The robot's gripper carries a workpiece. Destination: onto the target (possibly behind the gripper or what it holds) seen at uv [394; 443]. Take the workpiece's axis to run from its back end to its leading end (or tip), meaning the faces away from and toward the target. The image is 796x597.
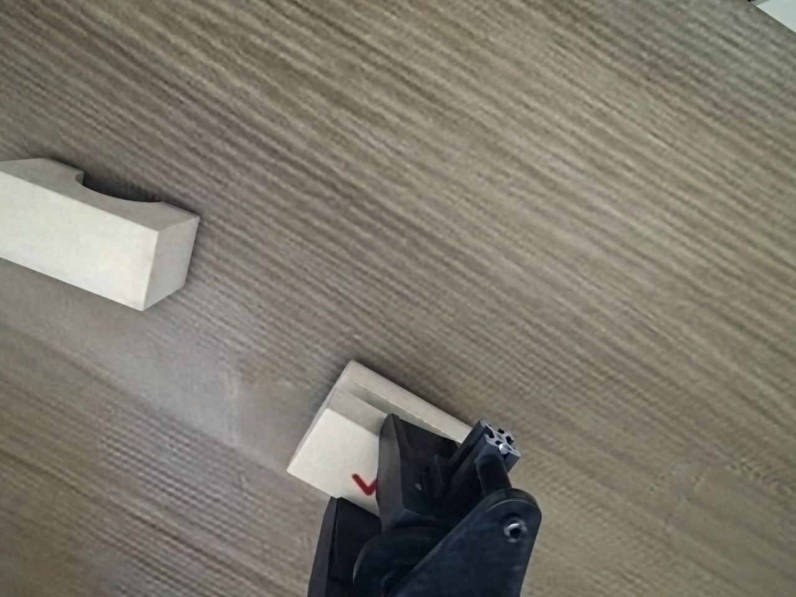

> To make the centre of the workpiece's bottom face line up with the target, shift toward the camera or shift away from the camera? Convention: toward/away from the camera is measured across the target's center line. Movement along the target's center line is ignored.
away
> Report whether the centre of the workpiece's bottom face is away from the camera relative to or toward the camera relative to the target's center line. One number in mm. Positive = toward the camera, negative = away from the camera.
2.8
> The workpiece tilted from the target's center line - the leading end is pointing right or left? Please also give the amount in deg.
1° left
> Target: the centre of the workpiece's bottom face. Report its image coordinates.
(390, 457)
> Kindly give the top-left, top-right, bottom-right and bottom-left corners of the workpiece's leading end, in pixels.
(335, 384), (485, 469), (441, 525), (298, 445)
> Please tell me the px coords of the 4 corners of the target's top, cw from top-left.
(342, 372), (485, 455), (442, 510), (305, 433)
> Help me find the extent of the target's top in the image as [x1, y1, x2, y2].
[305, 372, 485, 510]
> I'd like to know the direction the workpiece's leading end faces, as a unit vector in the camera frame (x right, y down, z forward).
[0.11, -0.33, 0.94]
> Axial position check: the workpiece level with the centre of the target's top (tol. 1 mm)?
no
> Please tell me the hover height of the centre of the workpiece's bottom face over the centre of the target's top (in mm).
12.7
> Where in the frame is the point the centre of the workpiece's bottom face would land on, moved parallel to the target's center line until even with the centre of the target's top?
(395, 437)
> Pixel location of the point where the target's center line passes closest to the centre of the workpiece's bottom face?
(389, 464)
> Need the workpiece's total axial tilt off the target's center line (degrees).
1
